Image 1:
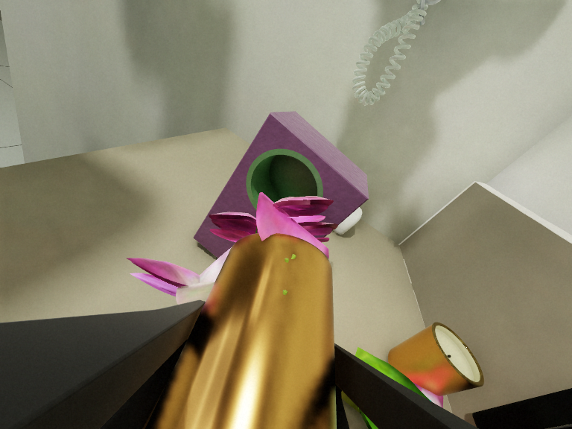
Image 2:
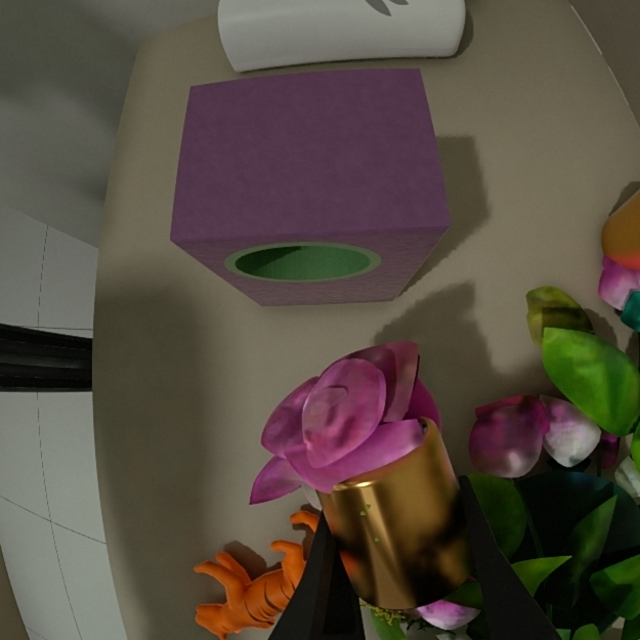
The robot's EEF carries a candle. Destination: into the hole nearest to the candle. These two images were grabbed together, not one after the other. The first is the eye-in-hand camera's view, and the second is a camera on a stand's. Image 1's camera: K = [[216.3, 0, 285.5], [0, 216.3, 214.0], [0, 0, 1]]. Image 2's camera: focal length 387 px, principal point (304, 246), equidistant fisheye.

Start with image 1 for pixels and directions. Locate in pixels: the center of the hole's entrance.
(282, 190)
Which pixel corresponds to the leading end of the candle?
(280, 262)
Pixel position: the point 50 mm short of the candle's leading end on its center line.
(250, 402)
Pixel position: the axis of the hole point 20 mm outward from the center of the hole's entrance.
(273, 200)
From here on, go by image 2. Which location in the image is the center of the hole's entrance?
(302, 265)
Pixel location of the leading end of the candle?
(371, 442)
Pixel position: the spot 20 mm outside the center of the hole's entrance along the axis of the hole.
(303, 318)
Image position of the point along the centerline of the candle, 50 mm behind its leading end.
(407, 543)
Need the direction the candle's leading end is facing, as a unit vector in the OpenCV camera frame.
[-0.33, -0.94, 0.12]
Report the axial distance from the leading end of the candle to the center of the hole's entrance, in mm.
65.4 mm
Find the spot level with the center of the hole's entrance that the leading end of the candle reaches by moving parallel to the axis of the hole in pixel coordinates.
(364, 260)
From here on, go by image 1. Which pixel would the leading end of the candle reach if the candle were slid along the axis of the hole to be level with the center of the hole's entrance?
(309, 207)
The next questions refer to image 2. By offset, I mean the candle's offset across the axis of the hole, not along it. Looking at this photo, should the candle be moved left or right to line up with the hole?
It should be moved left.
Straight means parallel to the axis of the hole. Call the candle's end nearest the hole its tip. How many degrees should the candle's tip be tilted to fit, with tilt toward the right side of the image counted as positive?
17°
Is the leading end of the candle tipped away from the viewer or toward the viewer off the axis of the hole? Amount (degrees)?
toward, 11°
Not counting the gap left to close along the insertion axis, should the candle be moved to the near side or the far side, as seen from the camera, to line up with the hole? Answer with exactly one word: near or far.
far
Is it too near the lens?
Yes
